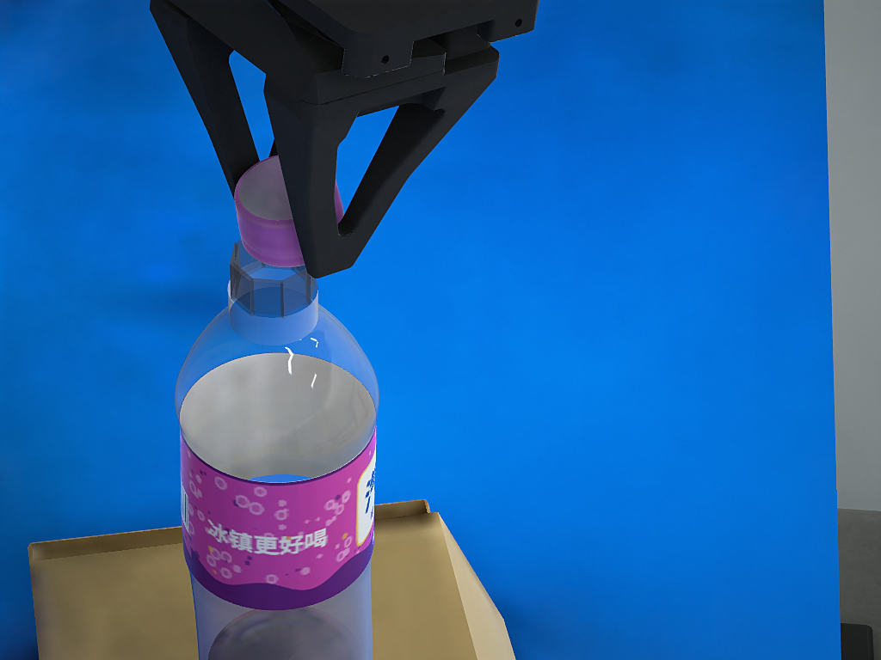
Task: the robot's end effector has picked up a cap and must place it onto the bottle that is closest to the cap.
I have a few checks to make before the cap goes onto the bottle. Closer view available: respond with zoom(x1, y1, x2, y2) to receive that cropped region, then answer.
zoom(160, 120, 400, 360)
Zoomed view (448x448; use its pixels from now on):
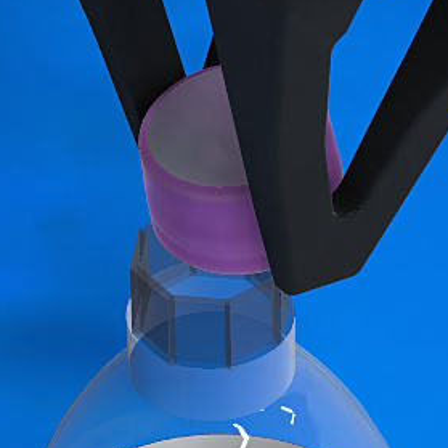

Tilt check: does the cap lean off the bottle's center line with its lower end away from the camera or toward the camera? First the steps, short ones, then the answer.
Lower end at (248,204)
10 mm back along its center line: (239,158)
If it were straight, that would be at (248,153)
The difference has a component of 4.3 px toward the camera
At about 4.12 px/mm, that's 4.3 / 4.12 = 1.0 mm
Its top leans asin(1.0 / 10) = 6° that way, so its lower end points away from the camera
Final answer: away

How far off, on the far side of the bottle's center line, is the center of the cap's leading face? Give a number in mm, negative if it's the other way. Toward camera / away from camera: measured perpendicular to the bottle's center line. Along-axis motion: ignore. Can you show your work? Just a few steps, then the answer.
Lower end at (248,204), bottle at (209,254)
Gap along the axis ≈ 6.2 mm
Pushed straight on, it lands at (249,235)
Its miss has a component of 18.2 px away from the camera
Scale that way ≈ 4.16 px/mm
Offset = 18.2 / 4.16 = 4.4 mm
Final answer: 4.4

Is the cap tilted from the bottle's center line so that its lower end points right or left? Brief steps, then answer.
Lower end at (248,204)
10 mm back along its center line: (239,158)
If it were straight, that would be at (248,153)
The difference has a component of 8.7 px left
At about 6.61 px/mm, that's 8.7 / 6.61 = 1.3 mm
Its top leans asin(1.3 / 10) = 7° that way, so its lower end points right
Final answer: right

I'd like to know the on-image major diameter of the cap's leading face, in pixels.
197 px

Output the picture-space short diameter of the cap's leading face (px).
138 px

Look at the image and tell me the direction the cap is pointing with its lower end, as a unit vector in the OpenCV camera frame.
[0.11, 0.67, 0.73]
